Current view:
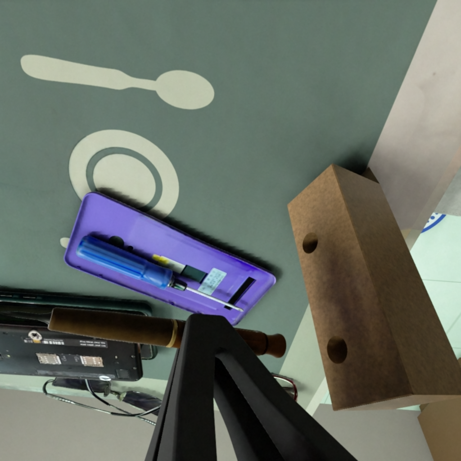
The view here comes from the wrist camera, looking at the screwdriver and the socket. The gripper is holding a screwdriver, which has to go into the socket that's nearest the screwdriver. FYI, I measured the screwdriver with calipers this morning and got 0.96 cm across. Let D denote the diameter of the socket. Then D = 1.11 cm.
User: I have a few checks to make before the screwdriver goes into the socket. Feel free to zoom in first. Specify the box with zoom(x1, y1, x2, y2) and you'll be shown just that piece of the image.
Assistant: zoom(180, 240, 360, 420)
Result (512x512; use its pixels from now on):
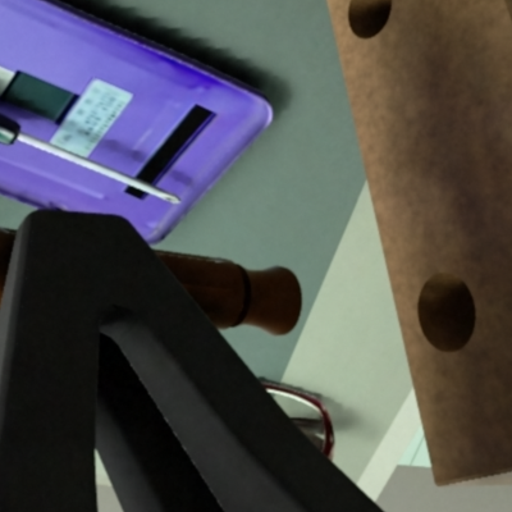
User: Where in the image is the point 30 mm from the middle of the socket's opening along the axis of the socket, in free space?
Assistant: (283, 297)
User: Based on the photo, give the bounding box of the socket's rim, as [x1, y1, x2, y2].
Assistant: [417, 272, 475, 352]
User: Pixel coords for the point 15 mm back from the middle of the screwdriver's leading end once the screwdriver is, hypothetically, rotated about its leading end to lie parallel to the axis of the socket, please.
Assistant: (196, 293)
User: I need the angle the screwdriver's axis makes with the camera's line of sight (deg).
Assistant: 51.4°
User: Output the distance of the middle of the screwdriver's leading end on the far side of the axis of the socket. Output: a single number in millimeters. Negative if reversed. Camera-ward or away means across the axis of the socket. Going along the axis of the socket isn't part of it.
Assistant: 9.4
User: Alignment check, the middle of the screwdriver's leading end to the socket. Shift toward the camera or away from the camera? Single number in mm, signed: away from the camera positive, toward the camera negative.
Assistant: -9.4
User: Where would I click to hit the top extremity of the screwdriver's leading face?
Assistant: (285, 266)
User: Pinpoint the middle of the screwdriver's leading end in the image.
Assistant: (283, 301)
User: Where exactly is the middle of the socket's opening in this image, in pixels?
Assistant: (445, 311)
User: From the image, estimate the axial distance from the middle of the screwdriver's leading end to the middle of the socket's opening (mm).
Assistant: 22.5 mm
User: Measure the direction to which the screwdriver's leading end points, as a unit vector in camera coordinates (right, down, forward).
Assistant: [0.86, 0.25, 0.45]
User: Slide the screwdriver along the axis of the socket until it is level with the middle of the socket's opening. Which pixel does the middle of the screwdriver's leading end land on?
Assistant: (398, 311)
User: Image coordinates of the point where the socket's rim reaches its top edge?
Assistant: (445, 272)
